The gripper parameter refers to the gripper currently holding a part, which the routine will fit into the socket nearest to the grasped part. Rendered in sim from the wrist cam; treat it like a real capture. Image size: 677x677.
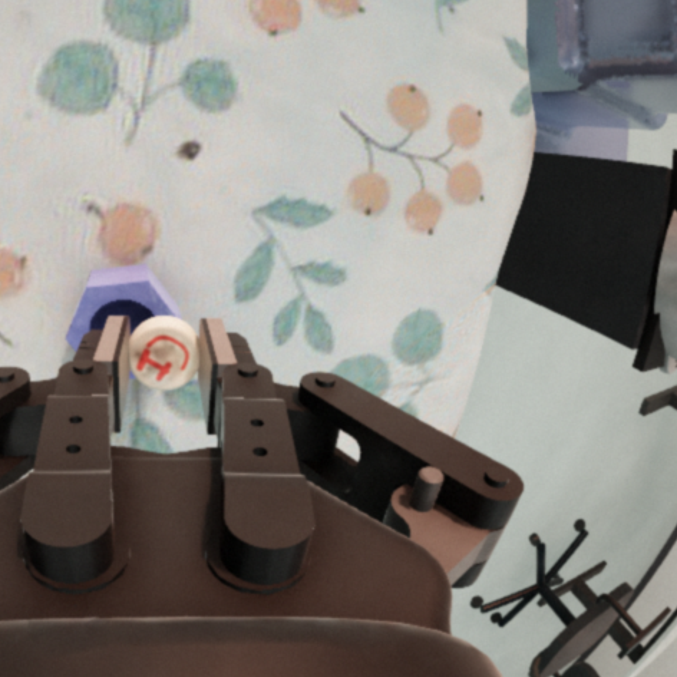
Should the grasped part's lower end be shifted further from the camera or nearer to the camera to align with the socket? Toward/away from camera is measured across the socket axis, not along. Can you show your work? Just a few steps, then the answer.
Leading end at [164, 347], socket at [124, 333]
Gap along the axis ≈ 12.5 mm
Pushed straight in, it lands at [162, 333]
Its miss has a component of 2.2 px further from the camera
Scale that way ≈ 2.57 px/mm
Offset = 2.2 / 2.57 = 0.9 mm
Final answer: Nearer
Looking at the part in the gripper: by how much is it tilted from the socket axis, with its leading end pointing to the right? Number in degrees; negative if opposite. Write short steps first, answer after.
Leading end at [164, 347]
10 mm back along its center line: [164, 359]
If it were straight, that would be at [166, 359]
The difference has a component of 2.5 px to the left
At about 3.16 px/mm, that's 2.5 / 3.16 = 0.8 mm
Its rear end leans asin(0.8 / 10) = 5° that way, so its leading end points to the right
Final answer: 5
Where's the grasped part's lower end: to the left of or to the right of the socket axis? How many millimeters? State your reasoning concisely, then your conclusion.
Leading end at [164, 347], socket at [124, 333]
Gap along the axis ≈ 12.5 mm
Pushed straight in, it lands at [162, 333]
Its miss has a component of 38.0 px to the right
Scale that way ≈ 2.78 px/mm
Offset = 38.0 / 2.78 = 13.7 mm
Final answer: Right, 13.7 mm
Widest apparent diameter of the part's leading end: 70 px
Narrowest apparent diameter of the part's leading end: 63 px
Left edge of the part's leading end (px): [129, 348]
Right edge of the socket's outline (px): [159, 331]
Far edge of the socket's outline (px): [126, 365]
